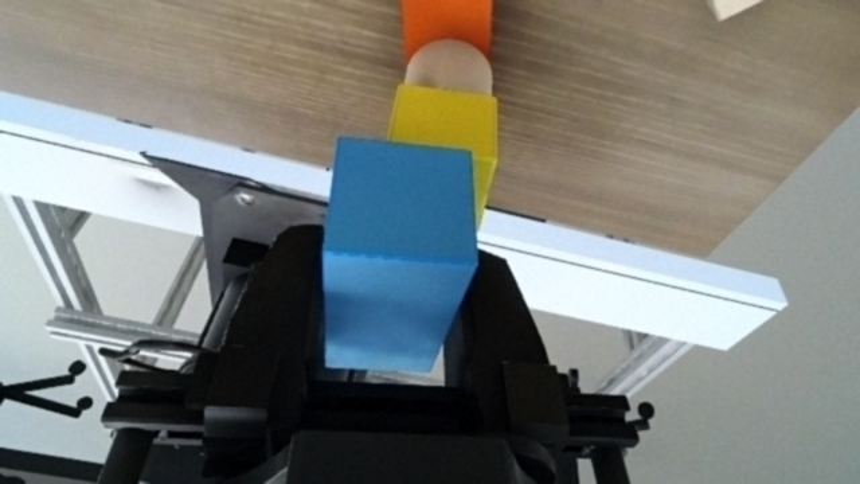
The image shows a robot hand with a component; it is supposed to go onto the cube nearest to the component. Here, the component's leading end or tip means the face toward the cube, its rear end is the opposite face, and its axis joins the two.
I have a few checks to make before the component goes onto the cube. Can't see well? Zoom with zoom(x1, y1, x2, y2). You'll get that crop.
zoom(220, 40, 560, 380)
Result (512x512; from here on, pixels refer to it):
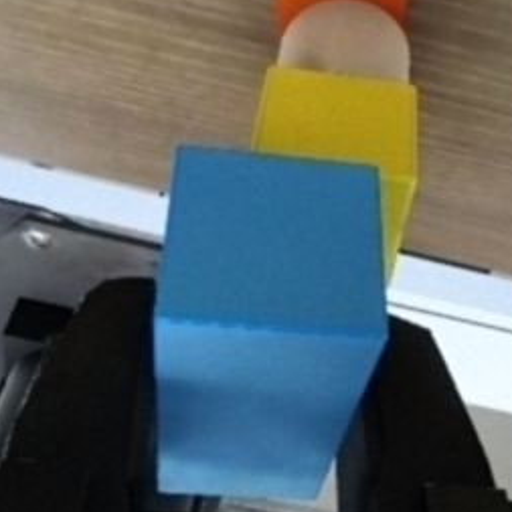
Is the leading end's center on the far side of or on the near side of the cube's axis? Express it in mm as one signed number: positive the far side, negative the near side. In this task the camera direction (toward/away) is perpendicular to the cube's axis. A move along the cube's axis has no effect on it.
2.4
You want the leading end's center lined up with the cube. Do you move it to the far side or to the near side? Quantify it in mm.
near side, 2.4 mm
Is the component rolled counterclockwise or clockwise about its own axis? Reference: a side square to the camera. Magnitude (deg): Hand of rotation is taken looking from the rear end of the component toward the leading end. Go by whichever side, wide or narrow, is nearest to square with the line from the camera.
clockwise, 4°
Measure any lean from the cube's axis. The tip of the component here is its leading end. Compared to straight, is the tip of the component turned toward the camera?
Yes
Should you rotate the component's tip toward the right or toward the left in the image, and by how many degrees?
Toward the right, 6°
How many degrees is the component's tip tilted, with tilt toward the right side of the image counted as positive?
-6°
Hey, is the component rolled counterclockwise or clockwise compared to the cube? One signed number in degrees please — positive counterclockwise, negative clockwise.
-4
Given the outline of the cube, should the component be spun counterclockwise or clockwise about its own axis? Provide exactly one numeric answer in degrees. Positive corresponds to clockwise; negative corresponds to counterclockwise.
-4
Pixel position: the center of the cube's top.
(324, 229)
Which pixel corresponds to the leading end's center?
(261, 274)
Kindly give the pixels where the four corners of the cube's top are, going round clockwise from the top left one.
(246, 155), (418, 177), (390, 293), (242, 274)
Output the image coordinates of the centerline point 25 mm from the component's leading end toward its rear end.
(255, 402)
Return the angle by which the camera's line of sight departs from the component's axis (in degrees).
55°
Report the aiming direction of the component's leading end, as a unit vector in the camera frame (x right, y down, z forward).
[0.00, -0.84, 0.55]
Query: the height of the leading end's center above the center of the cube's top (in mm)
11.2 mm
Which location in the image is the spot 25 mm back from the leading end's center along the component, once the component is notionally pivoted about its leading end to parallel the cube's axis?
(240, 389)
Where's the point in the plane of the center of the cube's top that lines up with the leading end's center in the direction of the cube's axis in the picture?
(268, 230)
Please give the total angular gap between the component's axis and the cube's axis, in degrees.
10°
